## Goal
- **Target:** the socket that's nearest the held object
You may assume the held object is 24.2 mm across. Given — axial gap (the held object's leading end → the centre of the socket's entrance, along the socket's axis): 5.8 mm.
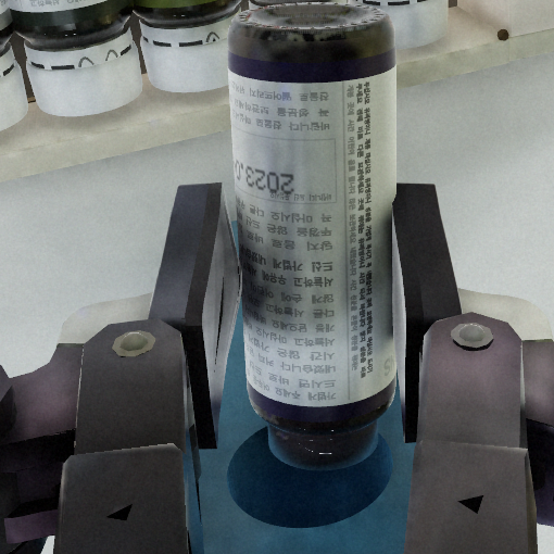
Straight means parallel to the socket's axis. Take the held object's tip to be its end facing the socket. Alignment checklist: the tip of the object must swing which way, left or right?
right
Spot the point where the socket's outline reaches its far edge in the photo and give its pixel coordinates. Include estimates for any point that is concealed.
(303, 414)
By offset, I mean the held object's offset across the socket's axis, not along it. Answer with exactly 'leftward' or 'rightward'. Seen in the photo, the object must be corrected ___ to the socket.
leftward
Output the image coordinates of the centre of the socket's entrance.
(309, 466)
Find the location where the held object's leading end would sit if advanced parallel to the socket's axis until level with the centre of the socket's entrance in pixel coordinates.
(326, 465)
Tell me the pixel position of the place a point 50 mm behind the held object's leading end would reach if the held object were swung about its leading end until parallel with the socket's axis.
(289, 169)
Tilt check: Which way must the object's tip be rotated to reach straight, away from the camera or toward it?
The tip must be rotated 7° away from the camera.
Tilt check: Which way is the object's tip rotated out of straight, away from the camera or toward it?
The tip is rotated 7° toward the camera.
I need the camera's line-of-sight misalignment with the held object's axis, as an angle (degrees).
57 degrees
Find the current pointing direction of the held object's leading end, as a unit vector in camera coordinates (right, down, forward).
[0.01, 0.93, 0.38]
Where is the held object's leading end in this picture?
(323, 439)
